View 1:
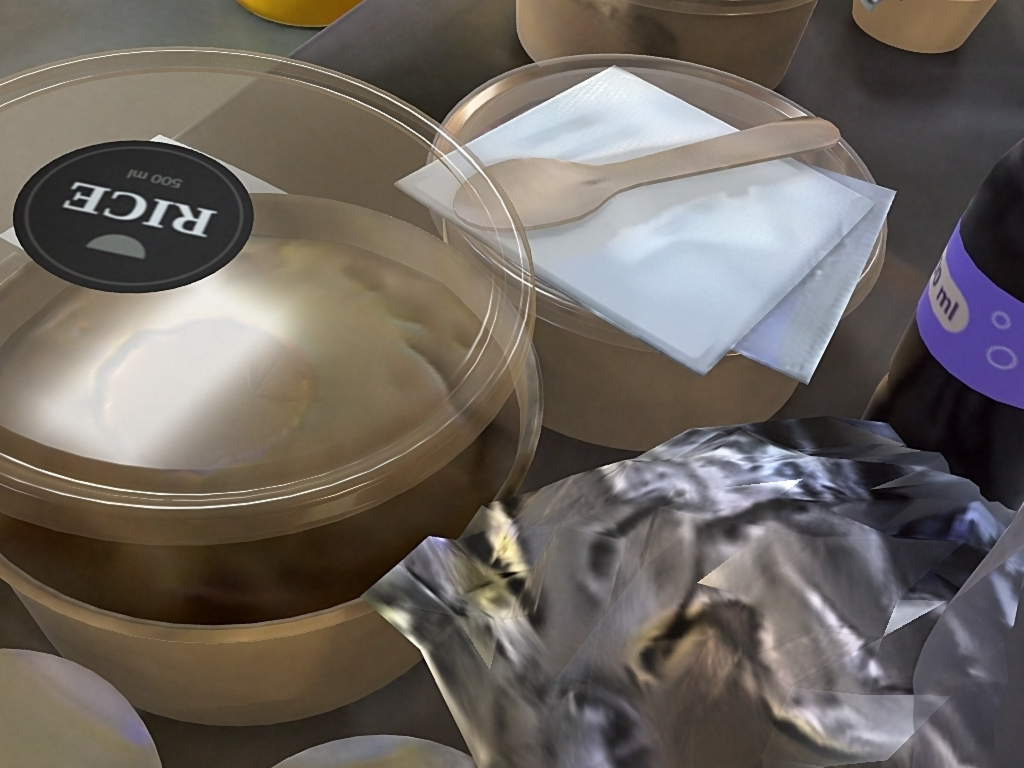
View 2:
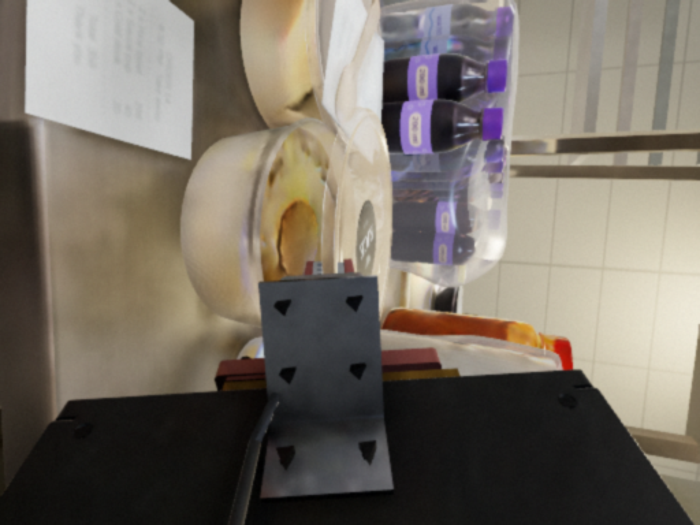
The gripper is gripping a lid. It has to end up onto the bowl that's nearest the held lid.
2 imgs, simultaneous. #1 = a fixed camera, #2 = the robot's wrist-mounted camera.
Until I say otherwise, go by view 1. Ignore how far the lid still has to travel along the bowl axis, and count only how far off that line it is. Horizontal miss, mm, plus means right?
-5.7 mm

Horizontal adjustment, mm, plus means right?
5.7 mm

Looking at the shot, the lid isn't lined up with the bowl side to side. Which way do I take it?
Right

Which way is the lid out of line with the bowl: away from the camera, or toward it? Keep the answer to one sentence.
It is out of line away from the camera.

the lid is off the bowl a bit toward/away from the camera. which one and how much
away, 5.6 mm

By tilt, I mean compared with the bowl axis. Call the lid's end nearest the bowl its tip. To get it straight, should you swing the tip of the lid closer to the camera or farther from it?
closer

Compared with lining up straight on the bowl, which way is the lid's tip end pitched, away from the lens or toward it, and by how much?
Away from the lens, 3°

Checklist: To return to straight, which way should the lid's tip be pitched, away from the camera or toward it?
The tip should be pitched 3° toward the camera.

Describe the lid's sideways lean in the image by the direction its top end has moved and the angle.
Right, 4°

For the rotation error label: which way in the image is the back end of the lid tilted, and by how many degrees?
Right, 4°

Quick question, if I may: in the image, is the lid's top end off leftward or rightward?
It is off 4° rightward.
